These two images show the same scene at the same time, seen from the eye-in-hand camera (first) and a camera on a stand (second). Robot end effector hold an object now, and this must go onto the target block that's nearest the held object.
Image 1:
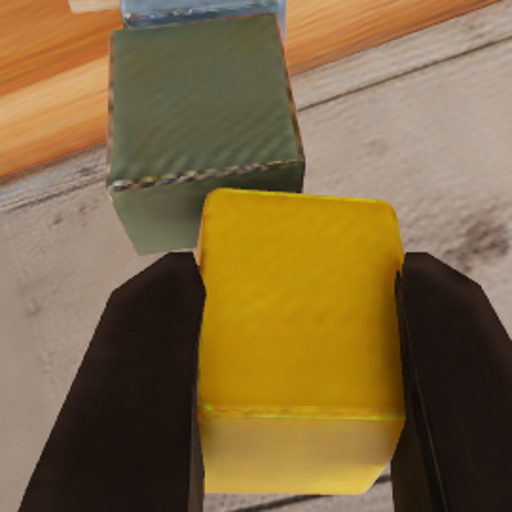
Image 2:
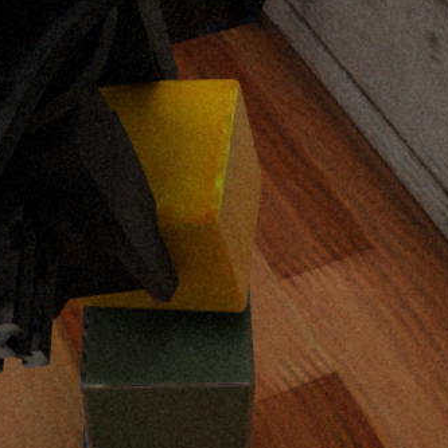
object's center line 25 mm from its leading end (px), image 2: (142, 160)
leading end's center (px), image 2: (173, 243)
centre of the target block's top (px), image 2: (166, 313)
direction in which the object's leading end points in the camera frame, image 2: [0.22, 0.57, 0.79]
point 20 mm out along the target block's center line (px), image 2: (164, 239)
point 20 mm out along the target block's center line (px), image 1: (225, 350)
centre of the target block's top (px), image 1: (213, 214)

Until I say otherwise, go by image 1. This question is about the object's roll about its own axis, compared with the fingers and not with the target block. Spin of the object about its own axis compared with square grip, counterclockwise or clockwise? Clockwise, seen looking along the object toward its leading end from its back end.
clockwise
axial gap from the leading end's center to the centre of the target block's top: 5.9 mm
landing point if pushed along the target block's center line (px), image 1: (280, 207)
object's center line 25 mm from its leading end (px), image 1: (291, 421)

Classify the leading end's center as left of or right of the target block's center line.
right

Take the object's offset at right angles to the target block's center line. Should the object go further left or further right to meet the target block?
left

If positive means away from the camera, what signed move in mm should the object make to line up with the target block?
-1.5 mm

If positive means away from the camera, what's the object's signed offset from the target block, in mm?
+1.5 mm

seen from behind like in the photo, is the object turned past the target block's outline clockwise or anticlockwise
clockwise

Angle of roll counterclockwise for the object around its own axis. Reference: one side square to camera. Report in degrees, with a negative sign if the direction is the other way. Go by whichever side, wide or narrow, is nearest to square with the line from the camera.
-11
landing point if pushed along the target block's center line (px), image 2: (173, 264)

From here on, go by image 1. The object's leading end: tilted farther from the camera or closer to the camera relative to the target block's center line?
farther

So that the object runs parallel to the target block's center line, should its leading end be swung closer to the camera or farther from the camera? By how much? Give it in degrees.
closer, 11°
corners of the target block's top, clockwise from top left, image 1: (103, 189), (307, 161), (300, 233), (134, 259)
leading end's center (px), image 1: (286, 242)
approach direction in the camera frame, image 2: [0.04, 0.69, 0.73]

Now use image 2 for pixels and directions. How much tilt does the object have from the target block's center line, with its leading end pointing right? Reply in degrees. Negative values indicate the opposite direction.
11

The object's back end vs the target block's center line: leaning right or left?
left

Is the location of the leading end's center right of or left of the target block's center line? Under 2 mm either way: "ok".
ok
